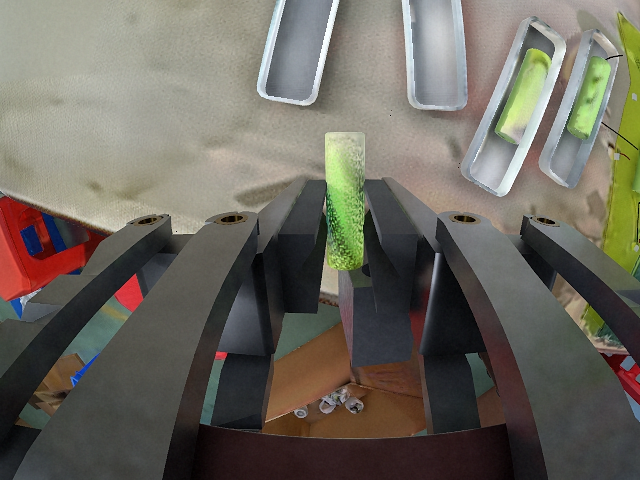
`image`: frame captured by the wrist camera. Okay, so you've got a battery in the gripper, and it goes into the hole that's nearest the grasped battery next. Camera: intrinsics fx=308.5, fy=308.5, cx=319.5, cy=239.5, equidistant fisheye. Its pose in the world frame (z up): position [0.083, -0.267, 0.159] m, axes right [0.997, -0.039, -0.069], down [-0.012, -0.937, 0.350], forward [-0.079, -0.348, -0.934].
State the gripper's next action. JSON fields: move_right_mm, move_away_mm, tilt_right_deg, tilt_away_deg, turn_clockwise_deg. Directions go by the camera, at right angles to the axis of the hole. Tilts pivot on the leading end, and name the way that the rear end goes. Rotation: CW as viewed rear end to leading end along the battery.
{"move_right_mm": 15.1, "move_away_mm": 3.6, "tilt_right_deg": -1, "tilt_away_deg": -3, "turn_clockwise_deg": 0}
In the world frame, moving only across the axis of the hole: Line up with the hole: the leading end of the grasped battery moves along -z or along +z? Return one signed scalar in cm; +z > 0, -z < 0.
-0.26
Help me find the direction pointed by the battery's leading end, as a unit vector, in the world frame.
[-0.02, -1.00, 0.04]
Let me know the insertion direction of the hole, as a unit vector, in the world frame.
[0.00, -1.00, 0.00]
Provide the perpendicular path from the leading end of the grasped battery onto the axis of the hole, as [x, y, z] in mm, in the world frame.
[15.3, 0.0, -2.6]
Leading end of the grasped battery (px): (345, 264)
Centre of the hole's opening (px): (381, 269)
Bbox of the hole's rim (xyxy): [361, 261, 401, 279]
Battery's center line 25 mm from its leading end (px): (345, 203)
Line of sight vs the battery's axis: 68°
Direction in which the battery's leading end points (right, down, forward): [0.02, 0.95, 0.31]
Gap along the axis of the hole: 0.40 cm
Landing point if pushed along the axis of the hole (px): (345, 272)
